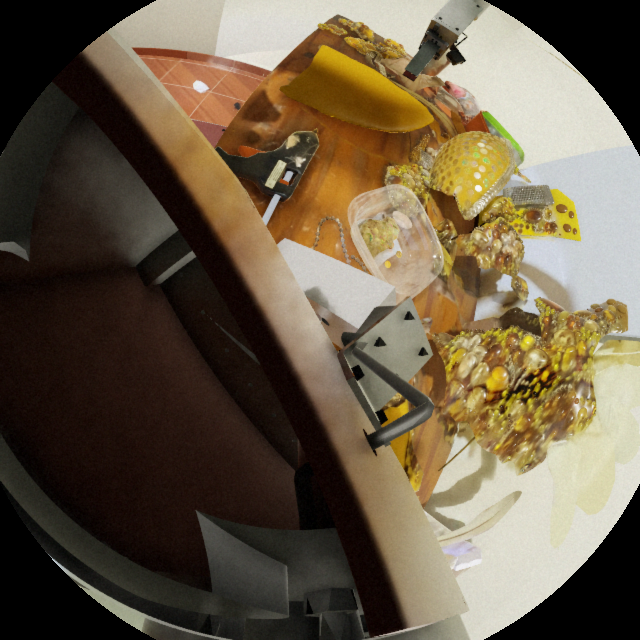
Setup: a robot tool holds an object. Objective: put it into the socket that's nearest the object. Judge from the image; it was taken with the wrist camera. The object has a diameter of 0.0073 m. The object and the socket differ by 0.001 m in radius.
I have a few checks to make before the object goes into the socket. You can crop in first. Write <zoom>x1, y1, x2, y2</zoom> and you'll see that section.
<zoom>260, 260, 360, 360</zoom>
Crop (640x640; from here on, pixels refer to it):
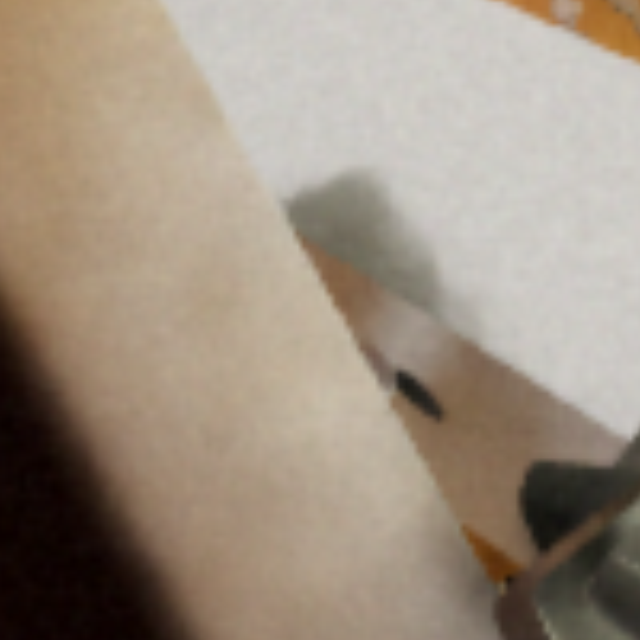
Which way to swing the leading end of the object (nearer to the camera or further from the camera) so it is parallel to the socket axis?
Nearer
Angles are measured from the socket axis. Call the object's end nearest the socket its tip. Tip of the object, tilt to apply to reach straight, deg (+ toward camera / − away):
13°
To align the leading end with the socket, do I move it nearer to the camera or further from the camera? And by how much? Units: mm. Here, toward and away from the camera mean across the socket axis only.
Unclear from this view: probably between 7 mm nearer and 6 mm further. A closer look or another angle would help.
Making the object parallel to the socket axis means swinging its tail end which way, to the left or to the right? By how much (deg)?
Right, 8°
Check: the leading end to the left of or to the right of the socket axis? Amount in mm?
Left, 6 mm
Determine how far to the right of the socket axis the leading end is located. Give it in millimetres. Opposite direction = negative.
-6
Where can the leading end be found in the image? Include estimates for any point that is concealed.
(376,366)
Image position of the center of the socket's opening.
(415,392)
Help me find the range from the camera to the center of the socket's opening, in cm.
18.7 cm
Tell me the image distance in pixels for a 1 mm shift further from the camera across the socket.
2.2
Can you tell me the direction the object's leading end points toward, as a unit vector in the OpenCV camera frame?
[0.71, -0.53, 0.46]
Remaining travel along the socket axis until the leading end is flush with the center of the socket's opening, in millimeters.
1 mm
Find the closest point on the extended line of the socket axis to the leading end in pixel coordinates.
(408,400)
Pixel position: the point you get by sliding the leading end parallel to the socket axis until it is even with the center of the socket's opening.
(383,358)
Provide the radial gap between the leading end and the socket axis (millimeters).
6 mm
